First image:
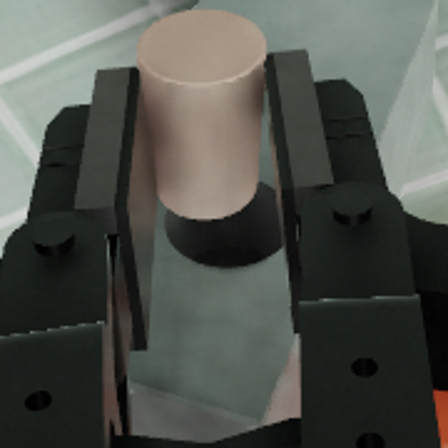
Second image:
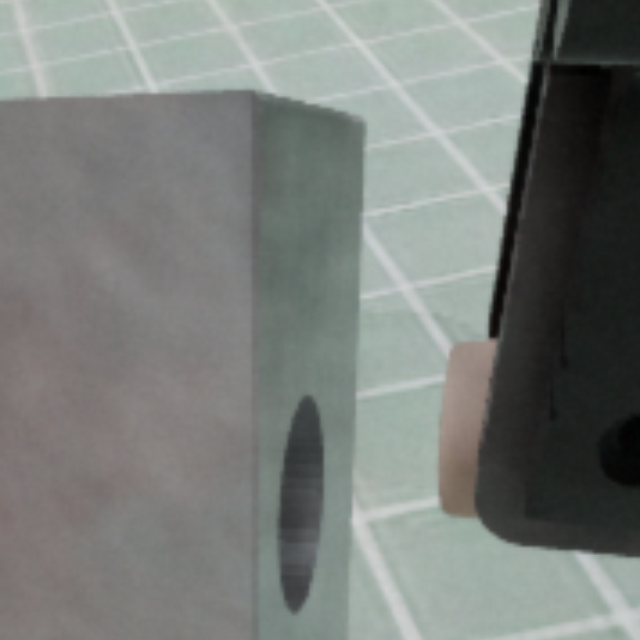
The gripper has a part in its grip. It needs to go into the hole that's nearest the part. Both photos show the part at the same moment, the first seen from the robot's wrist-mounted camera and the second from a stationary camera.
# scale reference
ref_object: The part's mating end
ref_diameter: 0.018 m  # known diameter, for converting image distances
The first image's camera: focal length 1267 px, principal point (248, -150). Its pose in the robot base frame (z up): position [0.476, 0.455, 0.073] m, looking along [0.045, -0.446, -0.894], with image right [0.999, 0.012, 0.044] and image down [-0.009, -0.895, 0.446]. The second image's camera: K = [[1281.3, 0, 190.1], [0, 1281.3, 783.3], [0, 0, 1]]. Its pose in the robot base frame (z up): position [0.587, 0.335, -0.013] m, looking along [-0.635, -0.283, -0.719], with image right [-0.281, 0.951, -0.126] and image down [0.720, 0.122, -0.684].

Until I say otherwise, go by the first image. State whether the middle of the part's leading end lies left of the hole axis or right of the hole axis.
Left
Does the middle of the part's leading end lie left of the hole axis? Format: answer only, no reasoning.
Yes
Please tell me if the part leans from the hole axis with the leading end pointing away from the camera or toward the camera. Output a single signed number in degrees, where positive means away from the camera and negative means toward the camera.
1
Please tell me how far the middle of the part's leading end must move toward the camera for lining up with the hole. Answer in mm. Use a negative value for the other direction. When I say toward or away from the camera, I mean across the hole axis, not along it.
-7.1
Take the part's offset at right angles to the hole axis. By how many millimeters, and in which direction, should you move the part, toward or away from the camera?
7.1 mm away from the camera
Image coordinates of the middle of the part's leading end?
(206, 185)
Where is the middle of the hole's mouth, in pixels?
(228, 220)
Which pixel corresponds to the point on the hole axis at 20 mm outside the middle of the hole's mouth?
(226, 124)
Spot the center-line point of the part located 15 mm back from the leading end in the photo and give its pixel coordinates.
(203, 109)
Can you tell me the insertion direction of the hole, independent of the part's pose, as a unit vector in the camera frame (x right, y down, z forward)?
[0.01, 0.89, 0.45]
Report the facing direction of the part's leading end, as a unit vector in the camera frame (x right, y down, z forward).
[0.01, 0.89, 0.46]
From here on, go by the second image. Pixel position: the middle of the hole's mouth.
(302, 506)
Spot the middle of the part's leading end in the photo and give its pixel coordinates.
(447, 430)
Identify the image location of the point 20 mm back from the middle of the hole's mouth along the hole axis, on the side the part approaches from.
(506, 516)
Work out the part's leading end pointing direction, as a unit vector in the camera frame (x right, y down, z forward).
[-0.96, -0.09, 0.28]
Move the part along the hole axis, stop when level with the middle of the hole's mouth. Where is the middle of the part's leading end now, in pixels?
(305, 425)
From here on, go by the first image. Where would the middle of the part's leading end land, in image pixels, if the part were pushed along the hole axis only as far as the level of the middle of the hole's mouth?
(208, 251)
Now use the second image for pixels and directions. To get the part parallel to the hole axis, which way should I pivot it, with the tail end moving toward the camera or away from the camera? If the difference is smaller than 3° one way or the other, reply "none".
none
